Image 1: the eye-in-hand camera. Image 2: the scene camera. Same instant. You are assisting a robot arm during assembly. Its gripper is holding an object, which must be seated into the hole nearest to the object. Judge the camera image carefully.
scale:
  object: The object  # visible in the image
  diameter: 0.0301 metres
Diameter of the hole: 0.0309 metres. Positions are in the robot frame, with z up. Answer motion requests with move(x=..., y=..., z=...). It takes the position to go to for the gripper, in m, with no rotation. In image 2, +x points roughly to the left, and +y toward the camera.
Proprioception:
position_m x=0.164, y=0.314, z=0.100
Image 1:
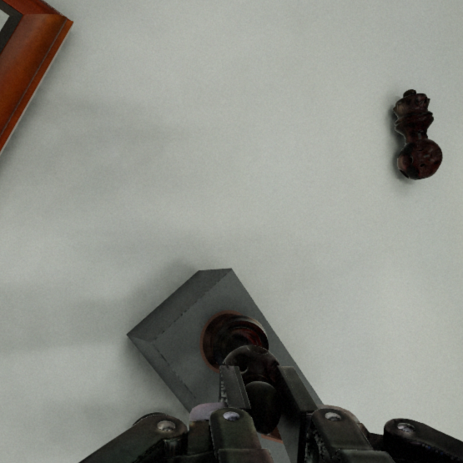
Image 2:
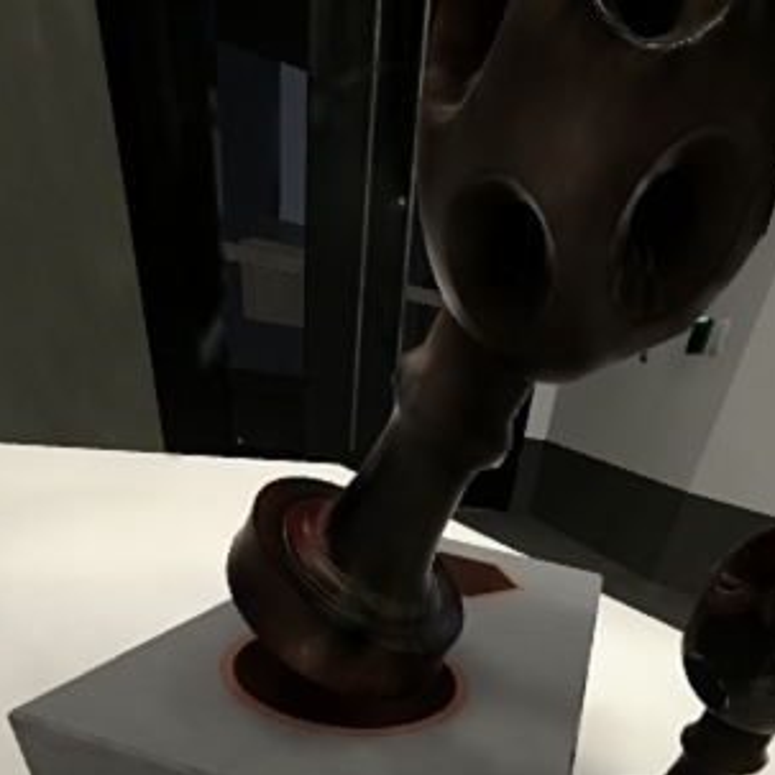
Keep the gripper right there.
move(x=0.164, y=0.314, z=0.100)
